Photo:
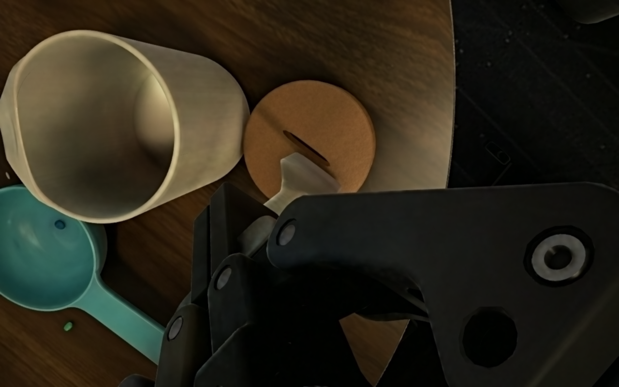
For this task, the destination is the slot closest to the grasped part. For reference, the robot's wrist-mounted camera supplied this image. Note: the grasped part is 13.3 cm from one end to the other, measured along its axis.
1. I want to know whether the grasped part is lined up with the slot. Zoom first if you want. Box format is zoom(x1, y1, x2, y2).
zoom(230, 110, 380, 260)
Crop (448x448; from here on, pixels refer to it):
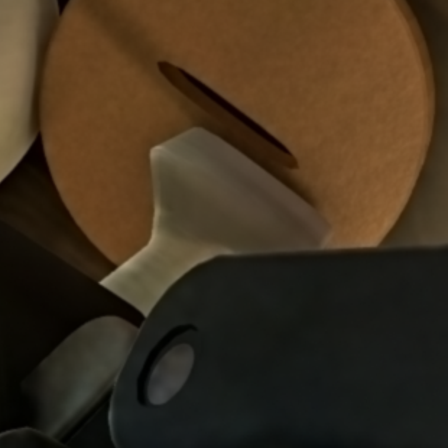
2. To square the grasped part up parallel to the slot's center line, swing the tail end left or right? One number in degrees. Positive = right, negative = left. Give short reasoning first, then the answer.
Leading end at (263, 179)
50 mm back along its center line: (202, 234)
If it were straight, that would be at (206, 229)
The difference has a component of 4.0 px left
At about 6.85 px/mm, that's 4.0 / 6.85 = 0.6 mm
Its tail end leans asin(0.6 / 50) = 1° that way, so its leading end points right
So: 1
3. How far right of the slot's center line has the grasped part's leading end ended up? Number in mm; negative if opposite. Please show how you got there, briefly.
Leading end at (263, 179), slot at (227, 115)
Gap along the axis ≈ 5.3 mm
Pushed straight in, it lands at (268, 175)
Its miss has a component of 40.9 px right
Scale that way ≈ 5.43 px/mm
Offset = 40.9 / 5.43 = 7.5 mm
So: 7.5
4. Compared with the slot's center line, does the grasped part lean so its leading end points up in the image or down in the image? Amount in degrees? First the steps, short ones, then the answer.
Leading end at (263, 179)
50 mm back along its center line: (202, 234)
If it were straight, that would be at (206, 229)
The difference has a component of 5.0 px down in the image
At about 6.88 px/mm, that's 5.0 / 6.88 = 0.7 mm
Its tail end leans asin(0.7 / 50) = 1° that way, so its leading end points up in the image
So: 1° up
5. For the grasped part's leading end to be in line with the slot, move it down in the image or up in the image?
up
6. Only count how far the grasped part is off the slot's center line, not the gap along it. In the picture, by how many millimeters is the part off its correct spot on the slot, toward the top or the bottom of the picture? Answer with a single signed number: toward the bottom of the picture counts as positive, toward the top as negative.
+10.9 mm
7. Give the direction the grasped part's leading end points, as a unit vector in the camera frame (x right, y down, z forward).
[0.19, -0.21, 0.96]
